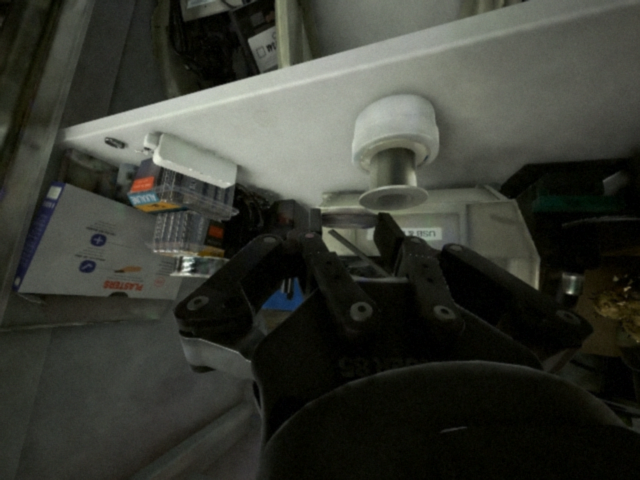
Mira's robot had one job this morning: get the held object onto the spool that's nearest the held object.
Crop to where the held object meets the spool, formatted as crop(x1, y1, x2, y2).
crop(240, 70, 520, 350)
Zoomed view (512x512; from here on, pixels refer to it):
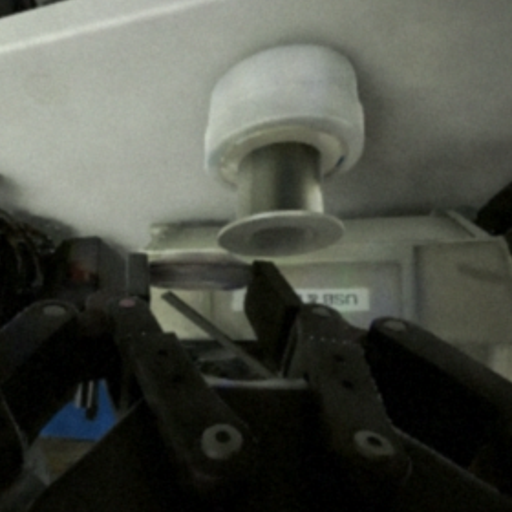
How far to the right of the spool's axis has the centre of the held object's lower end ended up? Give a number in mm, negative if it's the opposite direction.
-29
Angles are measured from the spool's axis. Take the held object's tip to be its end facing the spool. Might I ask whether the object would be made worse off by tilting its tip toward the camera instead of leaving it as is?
Yes
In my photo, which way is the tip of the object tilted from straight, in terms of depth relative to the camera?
Toward the camera
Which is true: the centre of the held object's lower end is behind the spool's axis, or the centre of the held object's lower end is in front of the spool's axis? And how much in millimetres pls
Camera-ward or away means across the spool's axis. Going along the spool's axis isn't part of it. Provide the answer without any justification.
3 mm behind
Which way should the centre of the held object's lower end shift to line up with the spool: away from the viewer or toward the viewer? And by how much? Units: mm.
3 mm toward
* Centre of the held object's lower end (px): (198, 257)
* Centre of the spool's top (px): (278, 239)
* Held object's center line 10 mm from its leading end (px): (197, 283)
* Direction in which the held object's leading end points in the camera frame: [0.03, -1.00, 0.04]
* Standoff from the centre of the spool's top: 6 mm
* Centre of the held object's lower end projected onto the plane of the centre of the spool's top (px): (198, 243)
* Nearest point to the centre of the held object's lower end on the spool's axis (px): (278, 254)
